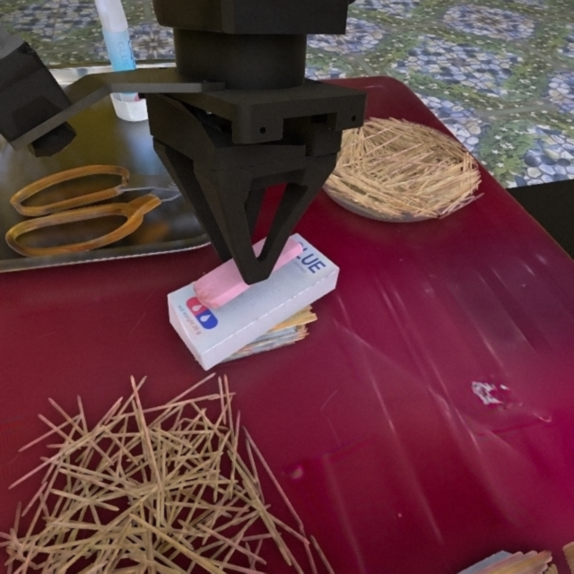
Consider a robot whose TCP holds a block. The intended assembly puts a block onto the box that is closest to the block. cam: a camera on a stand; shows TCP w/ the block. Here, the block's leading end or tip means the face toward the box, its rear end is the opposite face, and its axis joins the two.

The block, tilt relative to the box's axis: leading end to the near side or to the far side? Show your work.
Leading end at (248, 272)
10 mm back along its center line: (244, 259)
If it were straight, that would be at (247, 260)
The difference has a component of 1.6 px to the far side
At about 1.27 px/mm, that's 1.6 / 1.27 = 1.3 mm
Its rear end leans asin(1.3 / 10) = 7° that way, so its leading end points to the near side
So: near side

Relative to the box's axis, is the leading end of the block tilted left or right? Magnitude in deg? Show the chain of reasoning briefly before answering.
Leading end at (248, 272)
10 mm back along its center line: (244, 259)
If it were straight, that would be at (247, 260)
The difference has a component of 3.8 px left
At about 1.76 px/mm, that's 3.8 / 1.76 = 2.2 mm
Its rear end leans asin(2.2 / 10) = 13° that way, so its leading end points right
So: right, 13°

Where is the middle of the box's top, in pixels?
(252, 283)

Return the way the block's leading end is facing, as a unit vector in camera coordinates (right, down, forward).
[0.20, 0.71, 0.68]

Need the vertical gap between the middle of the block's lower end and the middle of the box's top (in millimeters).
9.6 mm

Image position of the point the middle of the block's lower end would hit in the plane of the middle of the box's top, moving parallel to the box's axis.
(249, 283)
